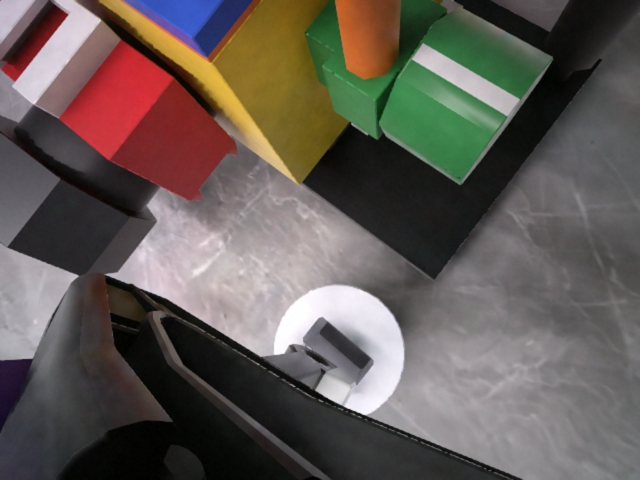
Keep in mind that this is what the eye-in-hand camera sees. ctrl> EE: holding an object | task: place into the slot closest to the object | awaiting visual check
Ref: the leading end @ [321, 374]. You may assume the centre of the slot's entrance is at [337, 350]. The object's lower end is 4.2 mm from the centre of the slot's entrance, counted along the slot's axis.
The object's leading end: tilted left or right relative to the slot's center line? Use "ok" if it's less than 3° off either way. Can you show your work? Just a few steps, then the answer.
Leading end at [321, 374]
10 mm back along its center line: [313, 377]
If it were straight, that would be at [316, 379]
The difference has a component of 2.6 px left
At about 3.29 px/mm, that's 2.6 / 3.29 = 0.8 mm
Its tail end leans asin(0.8 / 10) = 5° that way, so its leading end points right
Final answer: Right

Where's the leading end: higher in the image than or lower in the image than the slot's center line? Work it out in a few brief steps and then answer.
Leading end at [321, 374], slot at [337, 350]
Gap along the axis ≈ 4.2 mm
Pushed straight in, it lands at [323, 372]
Its miss has a component of 21.6 px down in the image
Scale that way ≈ 3.1 px/mm
Offset = 21.6 / 3.1 = 7.0 mm
Final answer: Lower

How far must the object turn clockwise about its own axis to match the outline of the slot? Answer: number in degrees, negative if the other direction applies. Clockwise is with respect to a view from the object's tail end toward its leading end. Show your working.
Across its leading end, its midline runs from [303, 361] to [339, 386]
Matched to the slot, that would run from [305, 359] to [337, 389]
So it's rolled about 9° counterclockwise
Final answer: 9

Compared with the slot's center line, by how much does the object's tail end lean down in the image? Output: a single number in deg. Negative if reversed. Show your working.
Leading end at [321, 374]
10 mm back along its center line: [313, 377]
If it were straight, that would be at [316, 379]
The difference has a component of 2.3 px up in the image
At about 3.48 px/mm, that's 2.3 / 3.48 = 0.7 mm
Its tail end leans asin(0.7 / 10) = 4° that way, so its leading end points down in the image
Final answer: -4

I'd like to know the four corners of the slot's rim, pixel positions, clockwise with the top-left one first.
[320, 315], [375, 361], [355, 387], [301, 339]

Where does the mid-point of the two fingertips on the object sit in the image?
[90, 351]

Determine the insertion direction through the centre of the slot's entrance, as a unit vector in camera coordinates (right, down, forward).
[0.16, 0.16, 0.97]

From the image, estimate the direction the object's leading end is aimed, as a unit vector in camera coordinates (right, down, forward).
[0.24, 0.22, 0.95]

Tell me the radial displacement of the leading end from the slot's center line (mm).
8.5
